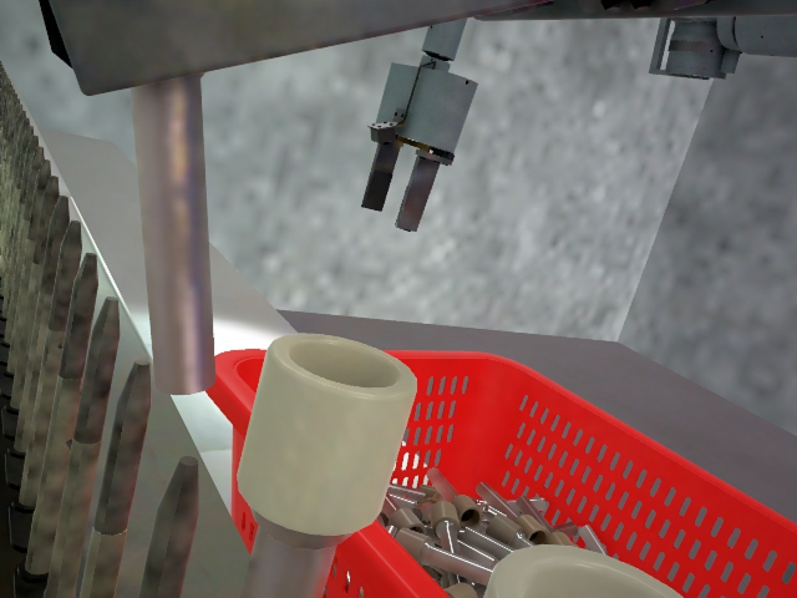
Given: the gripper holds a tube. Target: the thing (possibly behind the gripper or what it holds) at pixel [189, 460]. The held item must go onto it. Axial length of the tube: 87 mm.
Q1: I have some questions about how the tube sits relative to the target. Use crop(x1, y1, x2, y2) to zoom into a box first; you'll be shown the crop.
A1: crop(20, 200, 300, 480)
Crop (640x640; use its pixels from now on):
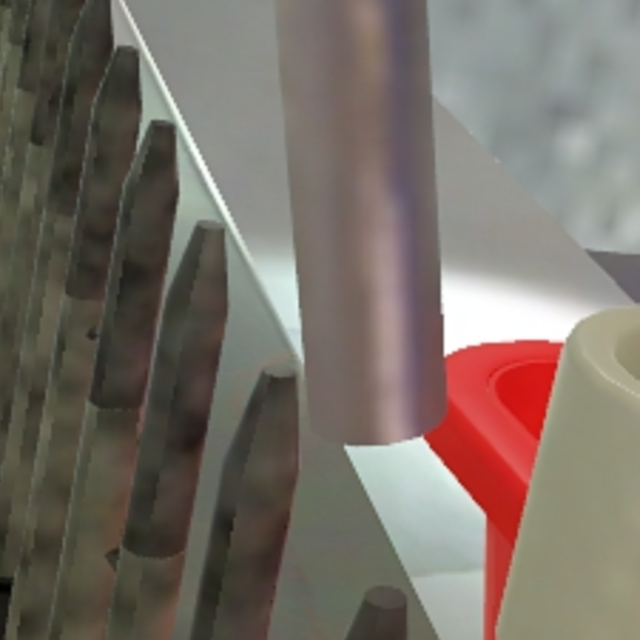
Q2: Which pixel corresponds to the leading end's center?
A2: (378, 414)
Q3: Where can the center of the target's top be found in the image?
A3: (386, 597)
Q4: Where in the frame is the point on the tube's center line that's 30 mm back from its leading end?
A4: (356, 93)
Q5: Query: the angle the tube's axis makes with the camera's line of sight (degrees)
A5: 64°
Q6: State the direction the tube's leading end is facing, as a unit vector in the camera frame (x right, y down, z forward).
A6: [-0.04, 0.94, 0.34]
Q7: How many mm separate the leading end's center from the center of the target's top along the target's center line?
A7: 17.9 mm
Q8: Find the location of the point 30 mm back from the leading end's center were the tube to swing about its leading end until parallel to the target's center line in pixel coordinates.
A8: (445, 97)
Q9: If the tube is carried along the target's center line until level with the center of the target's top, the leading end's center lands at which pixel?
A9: (342, 589)
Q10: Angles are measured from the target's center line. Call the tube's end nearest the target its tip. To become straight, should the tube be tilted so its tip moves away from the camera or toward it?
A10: It should be tilted so its tip moves toward the camera.
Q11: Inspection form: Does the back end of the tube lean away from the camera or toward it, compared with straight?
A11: The back end leans 3° toward the camera.
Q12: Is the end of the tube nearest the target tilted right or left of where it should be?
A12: right
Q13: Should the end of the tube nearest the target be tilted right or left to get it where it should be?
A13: left
